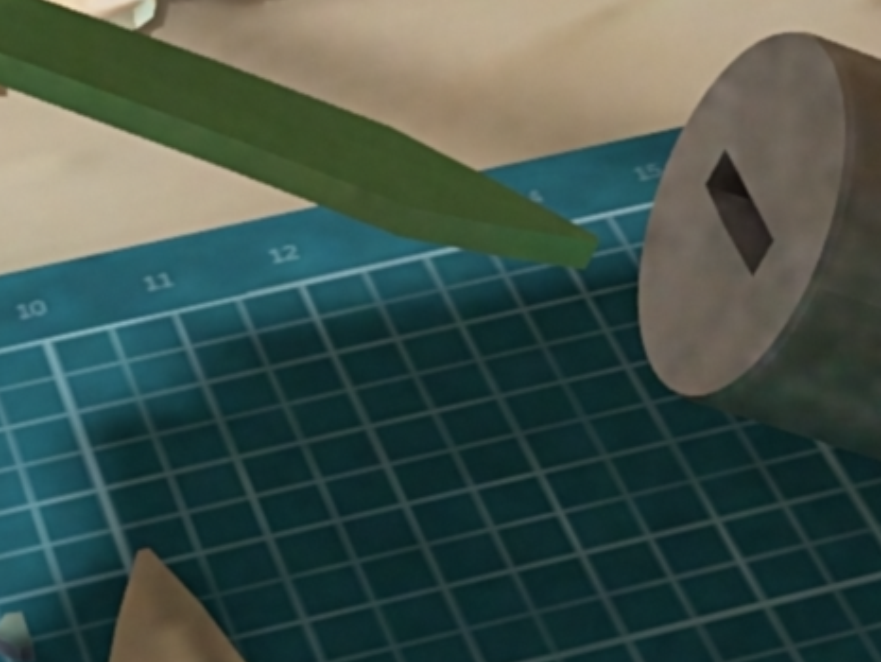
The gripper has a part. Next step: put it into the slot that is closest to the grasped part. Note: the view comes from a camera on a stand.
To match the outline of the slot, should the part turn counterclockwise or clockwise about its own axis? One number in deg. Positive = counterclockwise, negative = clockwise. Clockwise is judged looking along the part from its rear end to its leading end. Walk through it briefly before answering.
Across its leading end, its midline runs from (583, 266) to (599, 239)
Matched to the slot, that would run from (583, 266) to (599, 239)
So it's rolled about 0°
Answer: 0
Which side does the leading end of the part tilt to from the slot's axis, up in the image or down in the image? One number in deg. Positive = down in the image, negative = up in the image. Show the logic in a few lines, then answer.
Leading end at (591, 252)
30 mm back along its center line: (167, 97)
If it were straight, that would be at (164, 111)
The difference has a component of 14.2 px up in the image
At about 16.64 px/mm, that's 14.2 / 16.64 = 0.9 mm
Its rear end leans asin(0.9 / 30) = 2° that way, so its leading end points down in the image
Answer: 2
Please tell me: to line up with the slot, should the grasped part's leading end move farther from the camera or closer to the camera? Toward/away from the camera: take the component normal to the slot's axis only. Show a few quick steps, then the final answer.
Leading end at (591, 252), slot at (738, 212)
Gap along the axis ≈ 5.7 mm
Pushed straight in, it lands at (667, 277)
Its miss has a component of 46.2 px farther from the camera
Scale that way ≈ 7.22 px/mm
Offset = 46.2 / 7.22 = 6.4 mm
Answer: closer
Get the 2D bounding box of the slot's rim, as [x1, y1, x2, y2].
[703, 147, 774, 279]
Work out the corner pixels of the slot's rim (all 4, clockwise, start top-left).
(725, 147), (774, 240), (751, 279), (703, 185)
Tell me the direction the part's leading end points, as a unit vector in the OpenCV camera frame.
[0.85, 0.31, 0.42]
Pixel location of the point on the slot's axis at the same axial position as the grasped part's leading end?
(661, 186)
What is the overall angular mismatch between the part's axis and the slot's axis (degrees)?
2°
